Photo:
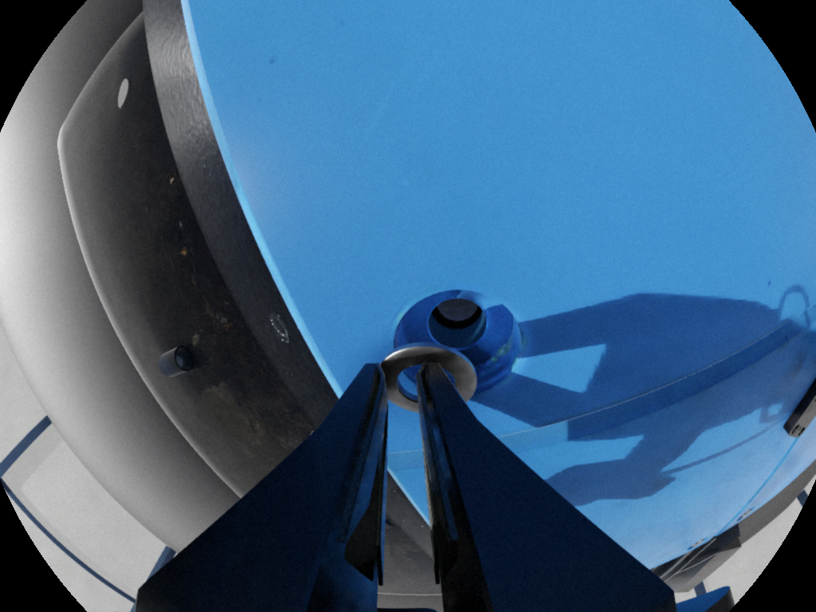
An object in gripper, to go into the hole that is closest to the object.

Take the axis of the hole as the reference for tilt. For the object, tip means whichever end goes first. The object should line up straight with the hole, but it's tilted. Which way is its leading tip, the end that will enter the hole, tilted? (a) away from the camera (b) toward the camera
b
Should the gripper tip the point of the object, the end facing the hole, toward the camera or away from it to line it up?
Away from it
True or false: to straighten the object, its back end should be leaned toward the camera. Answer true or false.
true
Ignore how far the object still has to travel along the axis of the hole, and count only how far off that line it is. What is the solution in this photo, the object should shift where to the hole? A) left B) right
B
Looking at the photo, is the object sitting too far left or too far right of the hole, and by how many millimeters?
Too far left, 9.3 mm
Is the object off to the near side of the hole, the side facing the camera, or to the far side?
far
